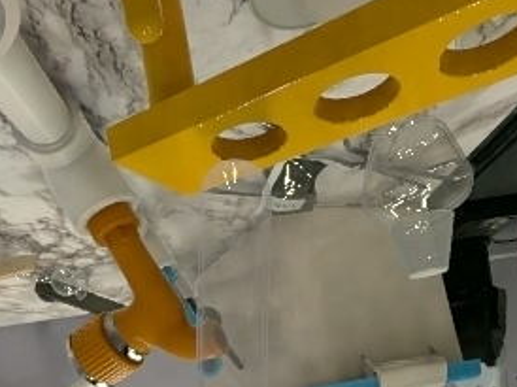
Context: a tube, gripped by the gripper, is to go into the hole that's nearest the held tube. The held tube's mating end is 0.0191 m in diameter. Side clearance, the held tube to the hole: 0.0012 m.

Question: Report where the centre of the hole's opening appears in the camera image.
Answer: [249, 143]
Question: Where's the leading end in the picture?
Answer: [236, 162]
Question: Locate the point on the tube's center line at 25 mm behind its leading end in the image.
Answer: [234, 254]
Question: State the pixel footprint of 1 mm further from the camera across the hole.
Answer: 1.6
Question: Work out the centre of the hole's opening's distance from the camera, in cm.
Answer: 16.6 cm
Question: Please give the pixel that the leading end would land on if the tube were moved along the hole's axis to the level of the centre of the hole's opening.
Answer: [232, 134]
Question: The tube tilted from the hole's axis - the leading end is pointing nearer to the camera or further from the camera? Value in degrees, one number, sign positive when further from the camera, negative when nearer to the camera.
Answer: 0
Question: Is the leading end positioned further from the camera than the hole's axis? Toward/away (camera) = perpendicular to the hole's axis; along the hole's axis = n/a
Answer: No
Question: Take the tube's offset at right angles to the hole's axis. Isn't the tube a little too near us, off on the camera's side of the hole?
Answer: Yes
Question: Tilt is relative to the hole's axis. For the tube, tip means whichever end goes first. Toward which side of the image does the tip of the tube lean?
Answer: Right
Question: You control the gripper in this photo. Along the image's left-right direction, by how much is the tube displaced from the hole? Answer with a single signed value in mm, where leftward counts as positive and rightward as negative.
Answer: +4.3 mm
